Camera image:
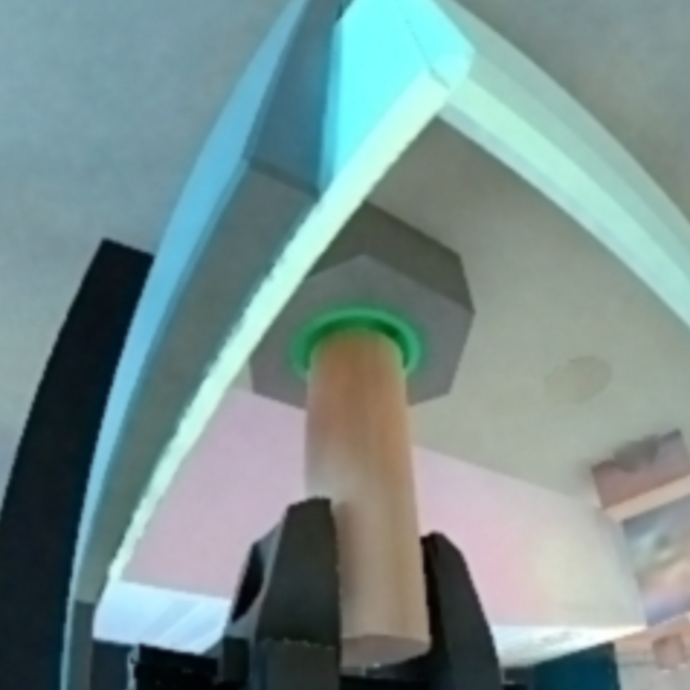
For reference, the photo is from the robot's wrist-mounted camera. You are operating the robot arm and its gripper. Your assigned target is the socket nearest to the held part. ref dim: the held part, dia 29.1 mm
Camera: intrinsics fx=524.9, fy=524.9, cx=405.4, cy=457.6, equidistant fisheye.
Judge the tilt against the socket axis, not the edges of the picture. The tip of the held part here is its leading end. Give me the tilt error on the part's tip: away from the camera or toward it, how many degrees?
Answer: Away from the camera, 4°
